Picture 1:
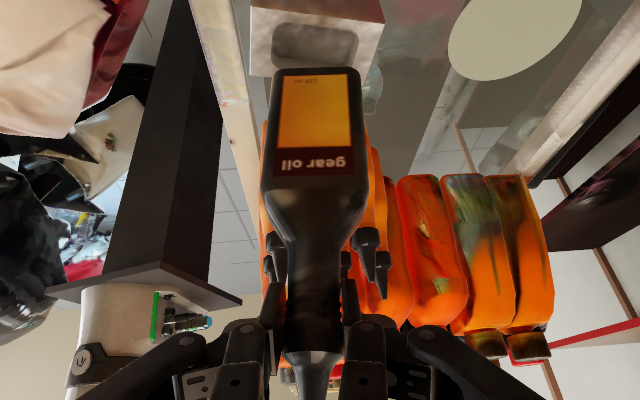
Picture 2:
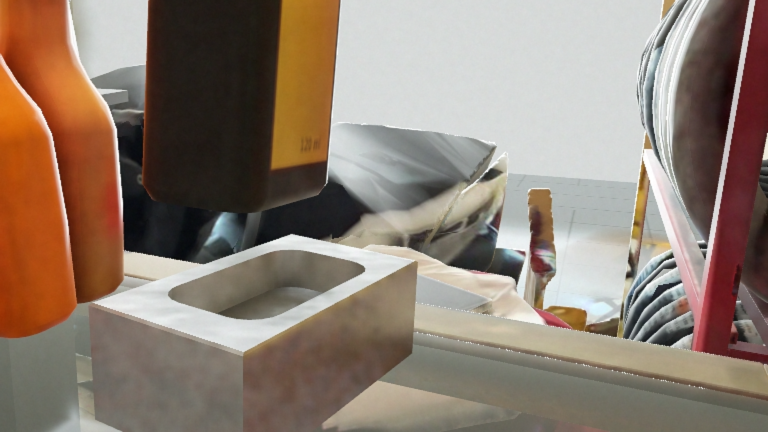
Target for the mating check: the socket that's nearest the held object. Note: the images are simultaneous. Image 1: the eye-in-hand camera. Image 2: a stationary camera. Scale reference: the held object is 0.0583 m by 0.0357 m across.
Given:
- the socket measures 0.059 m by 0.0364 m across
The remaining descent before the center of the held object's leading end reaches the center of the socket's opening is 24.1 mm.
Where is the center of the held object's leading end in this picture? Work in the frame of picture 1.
(316, 86)
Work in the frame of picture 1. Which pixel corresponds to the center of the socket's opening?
(314, 50)
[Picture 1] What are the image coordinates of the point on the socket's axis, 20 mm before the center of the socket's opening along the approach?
(316, 69)
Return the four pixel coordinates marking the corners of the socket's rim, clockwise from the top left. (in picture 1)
(273, 20), (362, 31), (349, 76), (269, 68)
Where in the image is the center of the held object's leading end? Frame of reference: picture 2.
(242, 195)
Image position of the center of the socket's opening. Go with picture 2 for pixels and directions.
(273, 279)
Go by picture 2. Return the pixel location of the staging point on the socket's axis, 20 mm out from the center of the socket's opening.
(274, 213)
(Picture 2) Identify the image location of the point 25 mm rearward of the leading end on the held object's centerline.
(247, 109)
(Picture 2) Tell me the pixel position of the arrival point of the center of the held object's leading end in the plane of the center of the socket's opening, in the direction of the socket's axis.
(242, 274)
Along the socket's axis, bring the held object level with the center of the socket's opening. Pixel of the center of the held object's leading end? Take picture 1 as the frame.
(314, 63)
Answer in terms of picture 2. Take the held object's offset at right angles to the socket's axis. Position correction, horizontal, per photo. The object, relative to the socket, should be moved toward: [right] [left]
Right
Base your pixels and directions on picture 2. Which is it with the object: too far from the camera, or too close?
Too far from the camera, 5 mm.
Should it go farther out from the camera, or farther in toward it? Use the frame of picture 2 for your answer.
Farther in toward the camera, 5 mm.
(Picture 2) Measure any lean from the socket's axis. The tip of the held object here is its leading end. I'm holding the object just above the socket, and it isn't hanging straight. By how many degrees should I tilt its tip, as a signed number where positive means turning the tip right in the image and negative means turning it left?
3°
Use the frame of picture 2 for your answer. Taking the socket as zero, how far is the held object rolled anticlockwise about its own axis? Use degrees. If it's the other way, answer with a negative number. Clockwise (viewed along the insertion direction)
13
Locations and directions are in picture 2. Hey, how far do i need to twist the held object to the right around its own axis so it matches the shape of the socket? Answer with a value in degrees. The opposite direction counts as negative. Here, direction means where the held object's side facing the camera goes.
-13
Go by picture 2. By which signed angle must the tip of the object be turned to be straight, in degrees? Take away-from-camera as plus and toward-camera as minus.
+3°
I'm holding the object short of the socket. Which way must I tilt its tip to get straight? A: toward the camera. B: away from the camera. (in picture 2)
B
